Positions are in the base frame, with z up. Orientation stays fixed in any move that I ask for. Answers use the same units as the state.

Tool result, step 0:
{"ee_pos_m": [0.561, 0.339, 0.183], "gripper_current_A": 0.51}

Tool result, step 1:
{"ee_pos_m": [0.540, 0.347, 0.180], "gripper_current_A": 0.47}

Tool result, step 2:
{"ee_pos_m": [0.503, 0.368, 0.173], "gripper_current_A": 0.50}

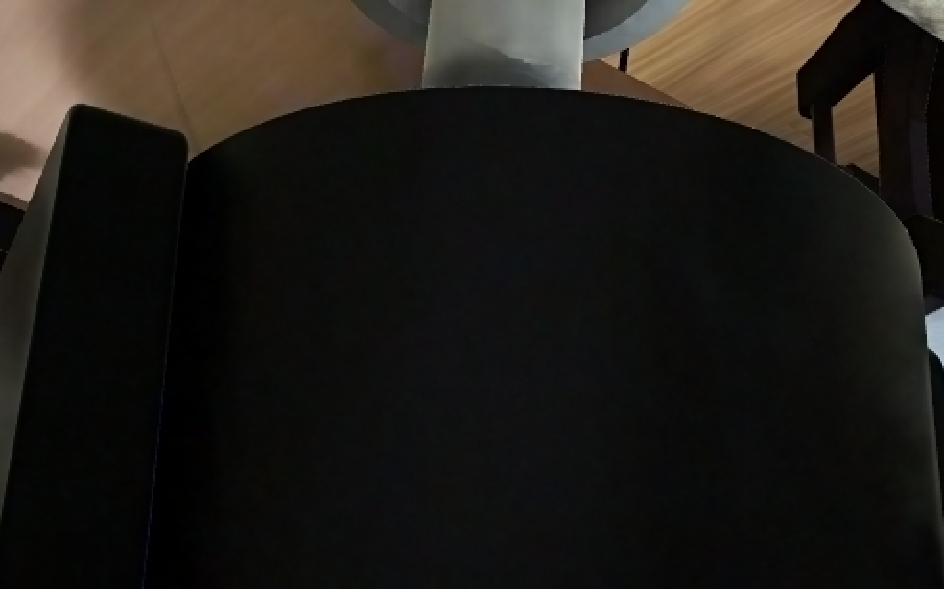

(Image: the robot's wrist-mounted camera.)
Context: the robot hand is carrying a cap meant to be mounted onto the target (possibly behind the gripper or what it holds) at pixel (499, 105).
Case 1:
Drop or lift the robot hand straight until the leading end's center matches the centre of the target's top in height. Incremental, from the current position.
[0.000, 0.000, -0.016]
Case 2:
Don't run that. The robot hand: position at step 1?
[0.540, 0.347, 0.180]
